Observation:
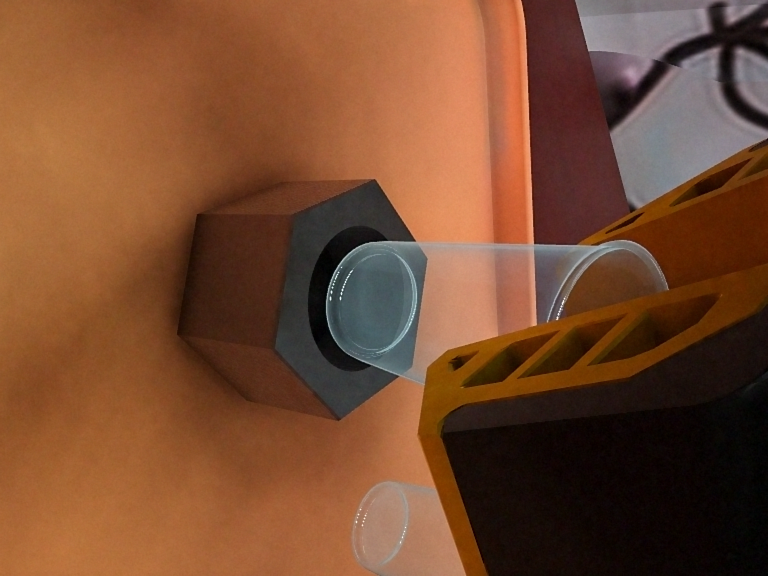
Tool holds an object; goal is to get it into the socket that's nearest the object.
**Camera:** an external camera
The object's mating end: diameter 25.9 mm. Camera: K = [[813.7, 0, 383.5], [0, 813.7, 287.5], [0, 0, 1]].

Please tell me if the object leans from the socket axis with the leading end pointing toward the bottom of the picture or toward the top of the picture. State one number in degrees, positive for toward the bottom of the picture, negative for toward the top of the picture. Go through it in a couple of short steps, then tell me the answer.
Leading end at x=373, y=301
30 mm back along its center line: x=488, y=324
If it were straight, that would be at x=506, y=313
The difference has a component of 12.0 px toward the bottom of the picture
At about 5.86 px/mm, that's 12.0 / 5.86 = 2.0 mm
Its rear end leans asin(2.0 / 30) = 4° that way, so its leading end points toward the top of the picture
Final answer: -4
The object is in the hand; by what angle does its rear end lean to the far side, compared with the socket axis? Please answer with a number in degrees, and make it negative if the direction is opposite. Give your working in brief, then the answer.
If it were straight, the object would be seen about 50° from end-on
It's seen about 41° from end-on
Its rear end leans 50 - 41 = 9° to the near side, so its leading end points to the far side
Final answer: -9
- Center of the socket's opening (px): x=359, y=298
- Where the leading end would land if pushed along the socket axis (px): x=358, y=299
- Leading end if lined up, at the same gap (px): x=374, y=300
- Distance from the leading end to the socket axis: 0.2 mm
